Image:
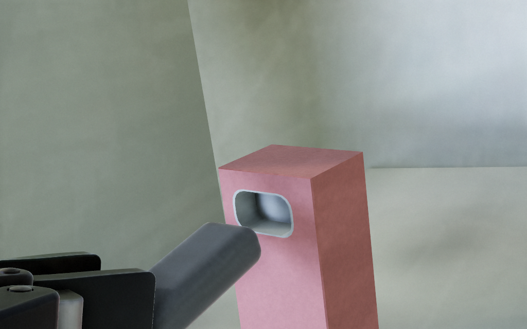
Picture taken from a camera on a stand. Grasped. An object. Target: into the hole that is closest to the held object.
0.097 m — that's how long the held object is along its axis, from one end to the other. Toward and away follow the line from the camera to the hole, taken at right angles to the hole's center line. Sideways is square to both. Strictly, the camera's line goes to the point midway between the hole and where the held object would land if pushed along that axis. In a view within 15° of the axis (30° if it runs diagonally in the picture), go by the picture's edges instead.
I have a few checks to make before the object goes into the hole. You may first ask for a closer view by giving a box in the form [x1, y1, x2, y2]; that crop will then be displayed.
[50, 99, 280, 329]
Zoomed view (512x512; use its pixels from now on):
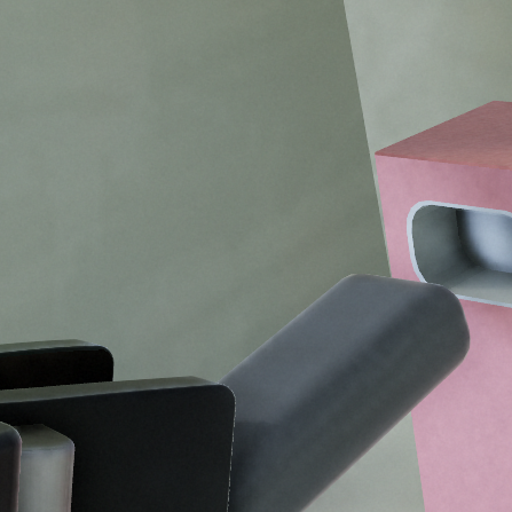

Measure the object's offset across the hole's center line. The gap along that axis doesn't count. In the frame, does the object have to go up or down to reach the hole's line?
It has to go up in the frame.

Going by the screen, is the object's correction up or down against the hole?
The correction is up on the screen.

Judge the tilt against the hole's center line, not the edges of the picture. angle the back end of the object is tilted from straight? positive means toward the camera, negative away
-5°

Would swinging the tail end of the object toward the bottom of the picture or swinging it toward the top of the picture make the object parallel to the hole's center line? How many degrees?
Up, 10°

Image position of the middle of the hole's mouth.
[472, 254]

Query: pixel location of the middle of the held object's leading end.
[418, 305]

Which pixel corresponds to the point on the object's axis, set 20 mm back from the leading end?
[335, 377]

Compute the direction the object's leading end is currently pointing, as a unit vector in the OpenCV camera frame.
[0.58, -0.46, 0.67]

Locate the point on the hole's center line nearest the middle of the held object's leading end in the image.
[412, 286]

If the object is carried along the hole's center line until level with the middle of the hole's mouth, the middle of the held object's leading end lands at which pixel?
[478, 272]
